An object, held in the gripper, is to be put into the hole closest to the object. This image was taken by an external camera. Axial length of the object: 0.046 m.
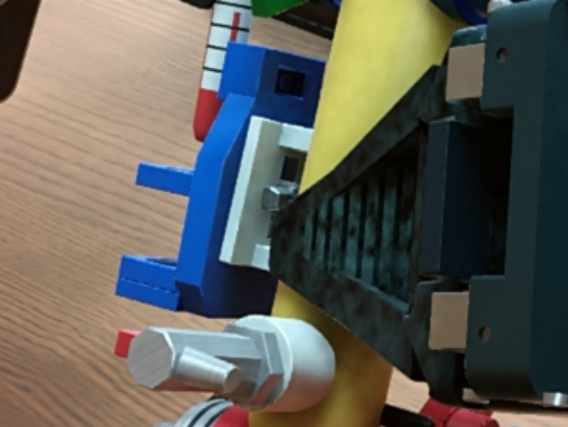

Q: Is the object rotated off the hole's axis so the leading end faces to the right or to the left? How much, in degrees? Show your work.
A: Leading end at x=209, y=142
30 mm back along its center line: x=232, y=11
If it were straight, that would be at x=235, y=12
The difference has a component of 3.3 px to the left
At about 4.47 px/mm, that's 3.3 / 4.47 = 0.7 mm
Its back end leans asin(0.7 / 30) = 1° that way, so its leading end points to the right
Answer: right, 1 deg
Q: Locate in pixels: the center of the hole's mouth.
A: x=186, y=171
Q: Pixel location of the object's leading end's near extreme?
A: x=209, y=144
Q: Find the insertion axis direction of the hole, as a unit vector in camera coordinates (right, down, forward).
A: [-0.20, 0.98, 0.02]
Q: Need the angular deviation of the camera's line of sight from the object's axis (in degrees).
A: 86 deg
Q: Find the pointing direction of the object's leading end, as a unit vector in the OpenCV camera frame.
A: [-0.18, 0.98, 0.07]
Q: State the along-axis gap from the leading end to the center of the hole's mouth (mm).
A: 7.2 mm
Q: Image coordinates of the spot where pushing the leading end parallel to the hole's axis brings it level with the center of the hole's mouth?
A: x=203, y=174
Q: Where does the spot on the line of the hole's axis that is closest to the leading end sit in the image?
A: x=193, y=139
